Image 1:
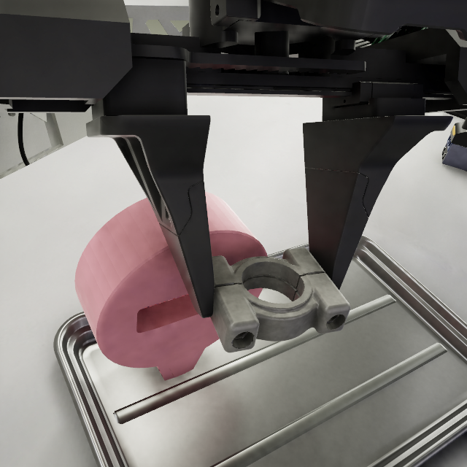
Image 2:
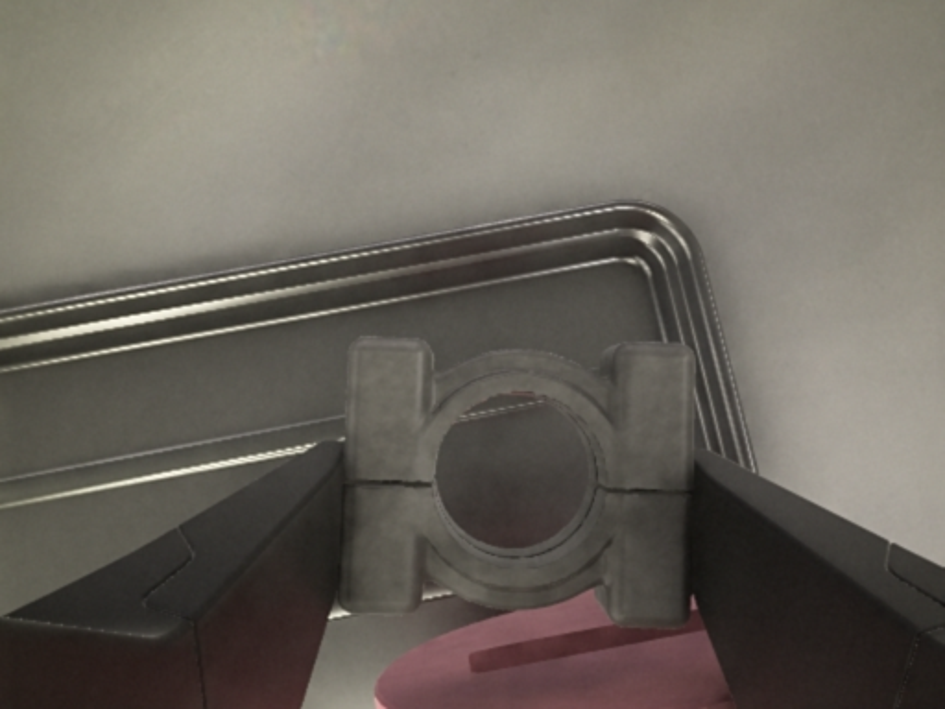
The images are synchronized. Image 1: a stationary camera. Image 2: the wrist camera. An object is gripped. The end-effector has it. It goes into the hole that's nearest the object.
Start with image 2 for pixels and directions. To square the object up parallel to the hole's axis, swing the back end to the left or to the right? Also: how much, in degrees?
12° left

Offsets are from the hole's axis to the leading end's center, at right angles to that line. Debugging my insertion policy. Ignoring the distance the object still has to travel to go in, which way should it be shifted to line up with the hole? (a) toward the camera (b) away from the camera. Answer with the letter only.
b

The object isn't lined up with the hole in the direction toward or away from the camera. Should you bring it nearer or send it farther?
Farther

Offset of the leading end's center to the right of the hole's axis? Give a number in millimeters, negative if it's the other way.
-13.9

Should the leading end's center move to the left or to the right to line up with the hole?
right

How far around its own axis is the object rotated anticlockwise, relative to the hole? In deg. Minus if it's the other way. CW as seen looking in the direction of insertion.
-1

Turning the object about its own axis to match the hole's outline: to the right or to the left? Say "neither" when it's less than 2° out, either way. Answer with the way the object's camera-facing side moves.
neither

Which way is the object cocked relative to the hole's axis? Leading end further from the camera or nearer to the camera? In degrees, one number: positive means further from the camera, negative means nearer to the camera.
+5

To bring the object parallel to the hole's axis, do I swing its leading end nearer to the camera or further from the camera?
nearer
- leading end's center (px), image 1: (250, 262)
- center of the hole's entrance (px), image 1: (190, 305)
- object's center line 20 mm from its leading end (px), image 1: (269, 295)
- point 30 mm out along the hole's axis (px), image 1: (221, 356)
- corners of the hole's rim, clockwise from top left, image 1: (137, 310), (240, 277), (234, 301), (136, 335)
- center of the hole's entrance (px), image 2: (605, 636)
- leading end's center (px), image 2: (513, 614)
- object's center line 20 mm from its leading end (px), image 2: (517, 472)
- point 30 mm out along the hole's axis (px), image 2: (574, 475)
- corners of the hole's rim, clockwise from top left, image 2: (467, 651), (721, 604), (757, 620), (470, 675)
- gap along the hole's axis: 13.0 mm
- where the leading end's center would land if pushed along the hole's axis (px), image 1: (235, 243)

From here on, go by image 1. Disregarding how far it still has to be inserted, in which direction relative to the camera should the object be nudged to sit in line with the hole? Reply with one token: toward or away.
away

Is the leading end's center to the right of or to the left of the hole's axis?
right

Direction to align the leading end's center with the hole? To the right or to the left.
left
